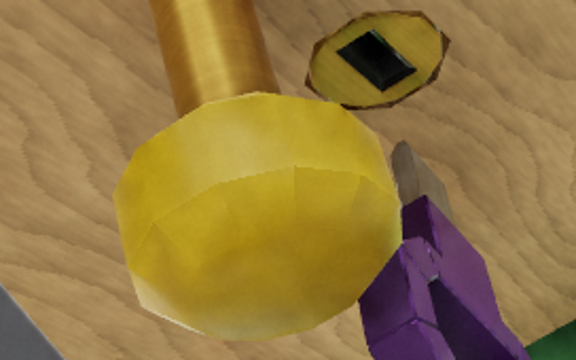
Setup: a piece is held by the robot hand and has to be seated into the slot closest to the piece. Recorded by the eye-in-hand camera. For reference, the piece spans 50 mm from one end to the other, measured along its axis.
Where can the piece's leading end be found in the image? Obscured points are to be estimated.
[414, 159]
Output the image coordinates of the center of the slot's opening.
[376, 62]
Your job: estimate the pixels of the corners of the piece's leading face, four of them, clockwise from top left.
[388, 143], [404, 134], [439, 173], [423, 182]
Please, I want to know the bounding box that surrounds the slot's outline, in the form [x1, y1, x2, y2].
[341, 33, 410, 86]
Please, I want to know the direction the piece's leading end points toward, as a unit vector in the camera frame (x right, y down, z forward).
[-0.23, -0.68, 0.70]
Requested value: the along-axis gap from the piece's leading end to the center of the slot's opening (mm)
17.1
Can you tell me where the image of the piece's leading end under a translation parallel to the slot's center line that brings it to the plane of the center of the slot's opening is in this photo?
[378, 60]
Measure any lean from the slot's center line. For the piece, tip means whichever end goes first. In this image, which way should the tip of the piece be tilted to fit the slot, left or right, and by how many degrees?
Left, 3.5 degrees
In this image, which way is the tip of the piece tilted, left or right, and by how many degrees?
Right, 3.5 degrees
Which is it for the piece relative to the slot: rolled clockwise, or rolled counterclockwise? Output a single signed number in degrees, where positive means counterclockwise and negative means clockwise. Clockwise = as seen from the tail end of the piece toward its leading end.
0.0
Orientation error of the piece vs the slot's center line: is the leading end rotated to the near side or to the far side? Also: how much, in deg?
15.0° to the far side
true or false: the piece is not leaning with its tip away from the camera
false
